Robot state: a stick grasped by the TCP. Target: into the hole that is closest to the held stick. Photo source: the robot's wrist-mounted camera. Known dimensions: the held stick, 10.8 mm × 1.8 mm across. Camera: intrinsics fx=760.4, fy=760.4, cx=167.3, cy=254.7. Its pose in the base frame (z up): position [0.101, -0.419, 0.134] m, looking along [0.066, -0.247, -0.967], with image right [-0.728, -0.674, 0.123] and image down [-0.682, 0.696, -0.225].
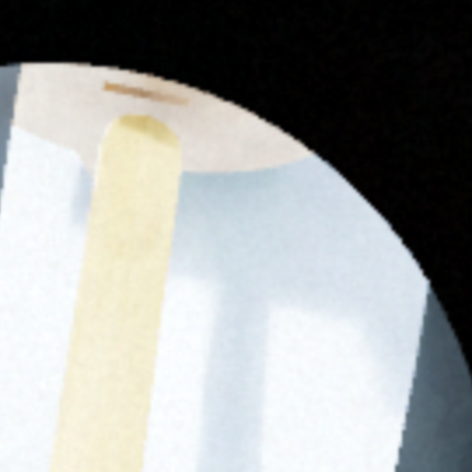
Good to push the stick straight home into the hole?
Not yet. Roll the stick 13° anticlockwise, as seen from its back end. Then guide it straight in.

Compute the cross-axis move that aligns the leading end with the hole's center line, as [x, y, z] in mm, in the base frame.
[0.3, 0.2, 0.2]

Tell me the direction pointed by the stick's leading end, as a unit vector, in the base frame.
[0.58, -0.81, -0.03]

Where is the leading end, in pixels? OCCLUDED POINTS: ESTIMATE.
(146, 117)

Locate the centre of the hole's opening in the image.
(146, 94)

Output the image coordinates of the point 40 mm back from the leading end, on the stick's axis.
(102, 424)

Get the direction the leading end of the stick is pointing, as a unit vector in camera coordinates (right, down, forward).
[0.12, -0.95, 0.27]

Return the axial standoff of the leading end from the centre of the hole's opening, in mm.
3.3 mm

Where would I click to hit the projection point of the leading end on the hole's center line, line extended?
(143, 116)

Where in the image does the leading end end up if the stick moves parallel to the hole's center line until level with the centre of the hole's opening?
(149, 95)

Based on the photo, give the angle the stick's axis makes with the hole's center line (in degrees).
2°
